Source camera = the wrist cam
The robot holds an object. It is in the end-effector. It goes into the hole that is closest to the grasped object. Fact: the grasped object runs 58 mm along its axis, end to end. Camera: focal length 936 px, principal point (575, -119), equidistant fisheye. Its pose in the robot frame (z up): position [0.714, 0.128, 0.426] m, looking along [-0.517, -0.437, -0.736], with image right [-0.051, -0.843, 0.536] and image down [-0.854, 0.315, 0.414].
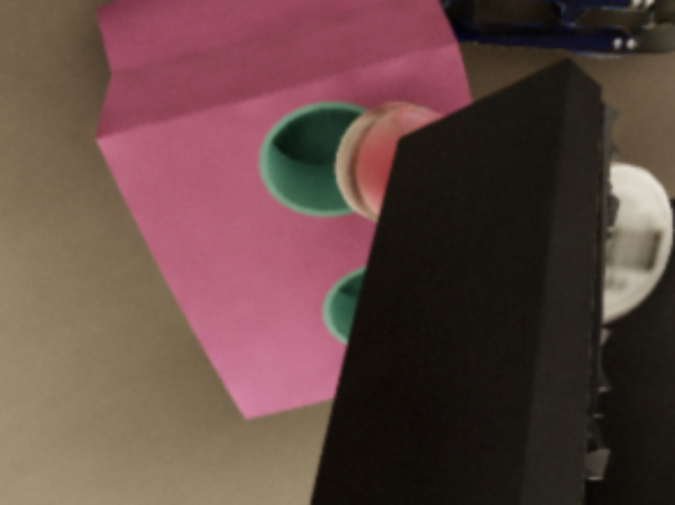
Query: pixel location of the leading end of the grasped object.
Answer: (391, 161)

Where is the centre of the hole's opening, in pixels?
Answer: (329, 161)

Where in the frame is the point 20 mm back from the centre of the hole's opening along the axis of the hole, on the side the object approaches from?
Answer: (340, 227)

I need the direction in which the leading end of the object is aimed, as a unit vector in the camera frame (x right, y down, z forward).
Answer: [-0.62, 0.06, 0.78]

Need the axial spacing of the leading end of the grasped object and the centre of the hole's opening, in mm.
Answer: 10.5 mm

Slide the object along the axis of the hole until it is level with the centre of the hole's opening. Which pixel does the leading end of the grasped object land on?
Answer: (382, 129)

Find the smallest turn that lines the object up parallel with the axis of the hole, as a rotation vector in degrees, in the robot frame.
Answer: [-23, -13, 8]

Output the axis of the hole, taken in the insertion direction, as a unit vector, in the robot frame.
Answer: [-0.21, -0.22, -0.95]

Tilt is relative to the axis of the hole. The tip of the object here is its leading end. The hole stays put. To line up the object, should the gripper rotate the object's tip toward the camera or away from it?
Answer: Rotate the tip 16° toward the camera.

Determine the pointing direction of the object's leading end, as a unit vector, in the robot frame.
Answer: [-0.42, 0.20, -0.89]

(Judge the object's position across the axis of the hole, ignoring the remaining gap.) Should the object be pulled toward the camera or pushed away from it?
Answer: pushed

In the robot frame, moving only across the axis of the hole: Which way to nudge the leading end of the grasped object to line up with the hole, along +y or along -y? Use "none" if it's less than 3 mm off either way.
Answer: +y
